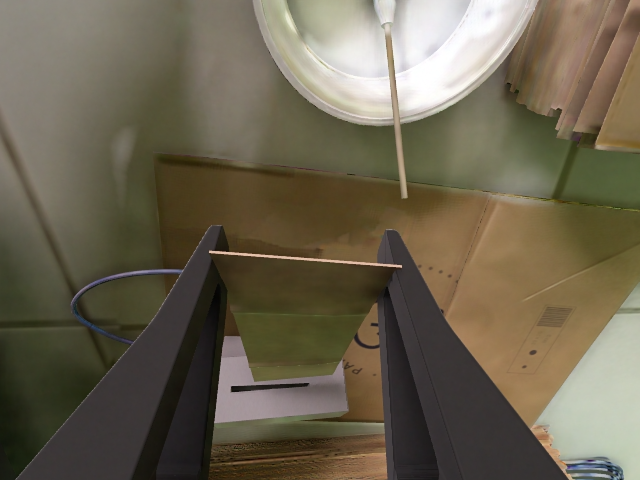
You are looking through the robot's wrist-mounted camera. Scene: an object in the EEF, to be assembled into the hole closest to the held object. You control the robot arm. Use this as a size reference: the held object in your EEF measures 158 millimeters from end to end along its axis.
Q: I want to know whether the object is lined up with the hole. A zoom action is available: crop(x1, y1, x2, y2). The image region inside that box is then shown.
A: crop(200, 230, 410, 440)
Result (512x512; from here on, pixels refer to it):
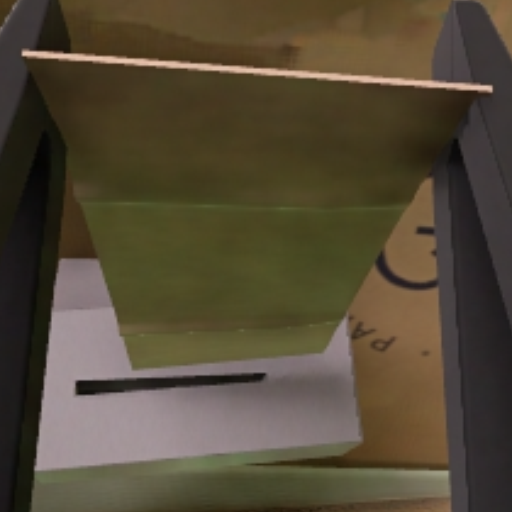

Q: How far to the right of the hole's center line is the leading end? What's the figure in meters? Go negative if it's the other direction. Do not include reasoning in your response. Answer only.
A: 0.0126

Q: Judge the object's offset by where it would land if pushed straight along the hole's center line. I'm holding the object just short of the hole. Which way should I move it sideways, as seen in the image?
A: Left.
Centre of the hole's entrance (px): (172, 380)
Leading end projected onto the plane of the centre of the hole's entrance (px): (223, 373)
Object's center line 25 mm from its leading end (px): (231, 338)
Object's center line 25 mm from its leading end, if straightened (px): (238, 337)

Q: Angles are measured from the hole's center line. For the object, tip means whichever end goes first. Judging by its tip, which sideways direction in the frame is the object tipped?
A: Right

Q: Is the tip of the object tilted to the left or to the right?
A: The tip is tilted to the right.
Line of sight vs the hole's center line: 10°
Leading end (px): (229, 360)

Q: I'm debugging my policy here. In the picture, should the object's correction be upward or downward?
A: Downward
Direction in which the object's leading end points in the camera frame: [-0.07, 0.48, 0.88]

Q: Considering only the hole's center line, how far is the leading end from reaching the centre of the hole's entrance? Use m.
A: Can't tell exactly when looking along the axis: roughly 0.0010 to 0.0290 m. A side view would settle it.
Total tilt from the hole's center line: 4°
